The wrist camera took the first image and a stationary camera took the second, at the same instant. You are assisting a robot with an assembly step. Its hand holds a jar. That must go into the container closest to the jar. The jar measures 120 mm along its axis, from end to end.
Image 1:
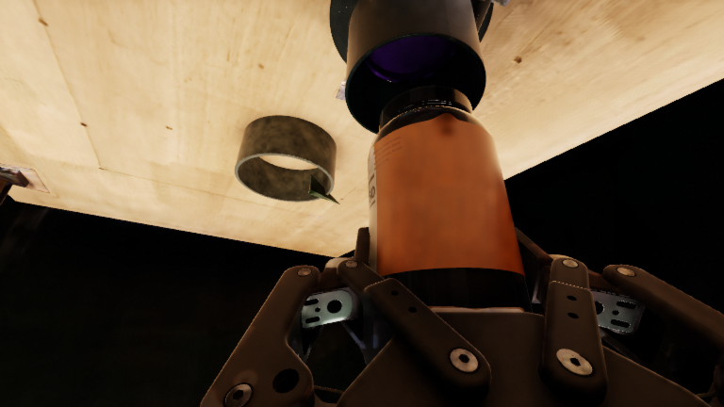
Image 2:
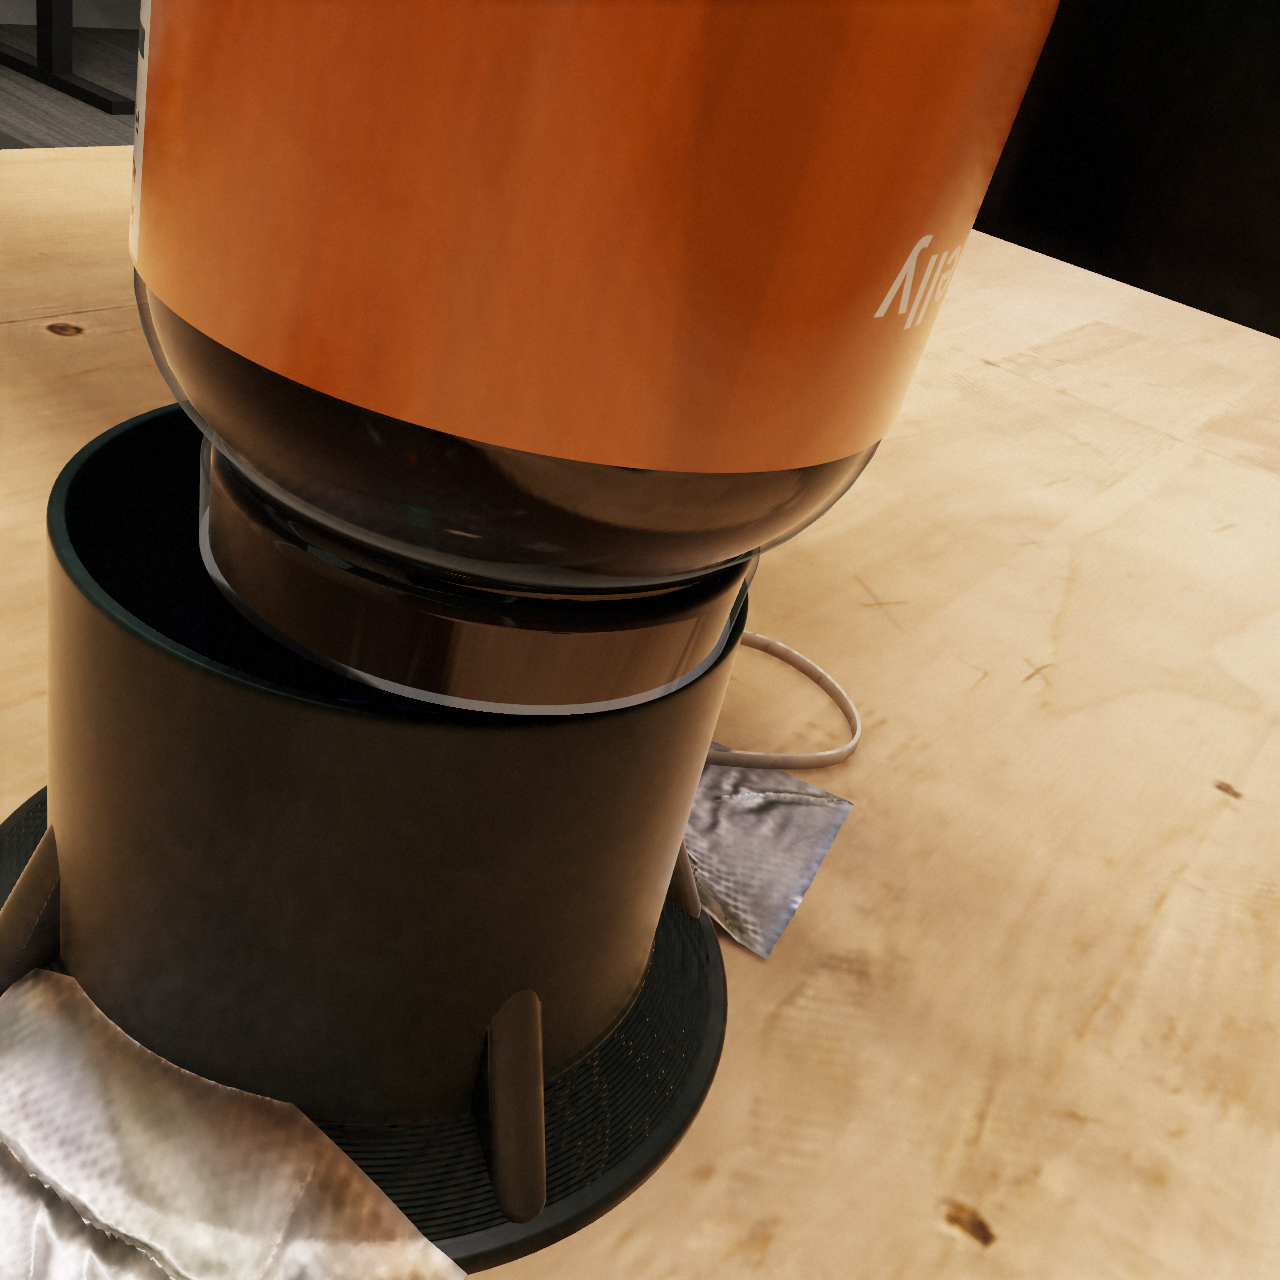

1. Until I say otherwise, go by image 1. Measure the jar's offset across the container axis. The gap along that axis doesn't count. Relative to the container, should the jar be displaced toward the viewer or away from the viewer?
Toward the viewer
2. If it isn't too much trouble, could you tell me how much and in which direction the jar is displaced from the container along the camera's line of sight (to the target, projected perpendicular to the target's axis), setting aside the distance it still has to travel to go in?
15.8 mm away from the camera
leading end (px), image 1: (424, 120)
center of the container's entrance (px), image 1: (413, 97)
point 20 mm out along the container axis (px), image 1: (414, 124)
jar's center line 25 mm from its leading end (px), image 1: (427, 154)
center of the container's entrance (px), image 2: (419, 523)
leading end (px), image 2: (476, 559)
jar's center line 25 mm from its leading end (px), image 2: (520, 336)
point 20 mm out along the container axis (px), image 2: (442, 361)
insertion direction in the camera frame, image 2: [-0.21, 0.84, 0.50]
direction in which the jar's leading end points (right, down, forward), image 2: [-0.23, 0.84, 0.50]
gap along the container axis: 4.7 mm
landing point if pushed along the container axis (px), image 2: (469, 597)
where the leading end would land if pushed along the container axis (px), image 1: (423, 115)
